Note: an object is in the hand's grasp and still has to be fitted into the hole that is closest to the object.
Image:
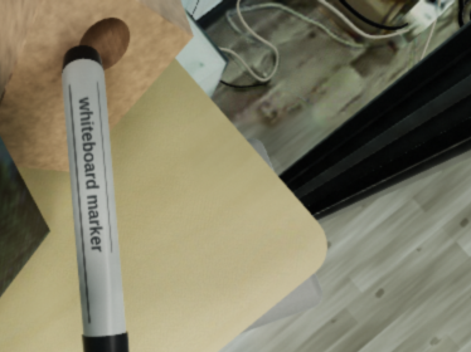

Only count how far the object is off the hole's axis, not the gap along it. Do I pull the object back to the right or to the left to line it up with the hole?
right
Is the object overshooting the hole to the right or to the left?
left
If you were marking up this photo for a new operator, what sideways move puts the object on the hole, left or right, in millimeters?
Right, 9.3 mm
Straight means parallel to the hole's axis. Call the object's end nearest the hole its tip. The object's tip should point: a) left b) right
a
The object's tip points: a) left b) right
b
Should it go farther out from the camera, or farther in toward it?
Farther out from the camera, 3.4 mm.
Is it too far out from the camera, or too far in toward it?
Too far in toward the camera, 3.4 mm.
